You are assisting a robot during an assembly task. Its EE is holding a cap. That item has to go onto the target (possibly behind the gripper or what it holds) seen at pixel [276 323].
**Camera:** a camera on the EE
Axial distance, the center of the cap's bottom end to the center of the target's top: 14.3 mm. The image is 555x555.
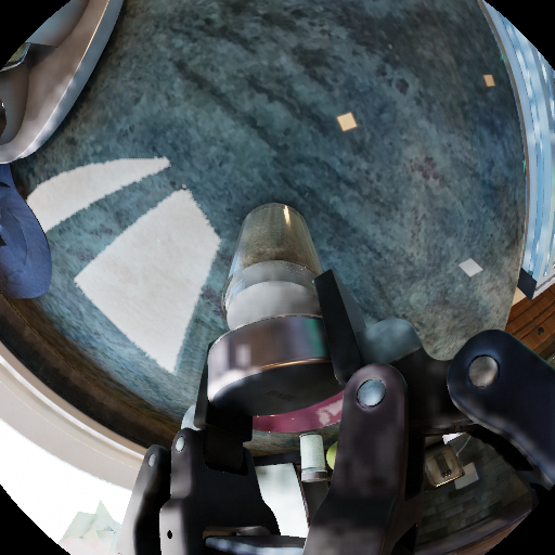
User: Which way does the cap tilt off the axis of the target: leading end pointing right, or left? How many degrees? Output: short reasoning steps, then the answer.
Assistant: Leading end at [277, 355]
10 mm back along its center line: [283, 383]
If it were straight, that would be at [278, 381]
The difference has a component of 5.6 px right
At about 3.34 px/mm, that's 5.6 / 3.34 = 1.7 mm
Its rear end leans asin(1.7 / 10) = 10° that way, so its leading end points left
Final answer: left, 10°

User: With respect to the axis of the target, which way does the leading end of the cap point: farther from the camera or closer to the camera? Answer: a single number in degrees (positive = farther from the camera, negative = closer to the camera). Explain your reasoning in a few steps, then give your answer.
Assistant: If it were straight, the cap would be seen about 53° from end-on
It's seen about 62° from end-on
Its rear end leans 62 - 53 = 9° farther from the camera, so its leading end points closer to the camera
Final answer: -9

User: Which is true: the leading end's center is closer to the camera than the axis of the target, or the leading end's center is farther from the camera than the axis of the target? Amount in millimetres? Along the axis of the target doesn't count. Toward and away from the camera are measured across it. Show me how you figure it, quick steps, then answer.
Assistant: Leading end at [277, 355], target at [276, 323]
Gap along the axis ≈ 14.3 mm
Pushed straight on, it lands at [277, 324]
Its miss has a component of 0.6 px farther from the camera
Scale that way ≈ 1.91 px/mm
Offset = 0.6 / 1.91 = 0.3 mm
Final answer: farther, 0.3 mm

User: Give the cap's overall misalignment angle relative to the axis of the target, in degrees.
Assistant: 13°
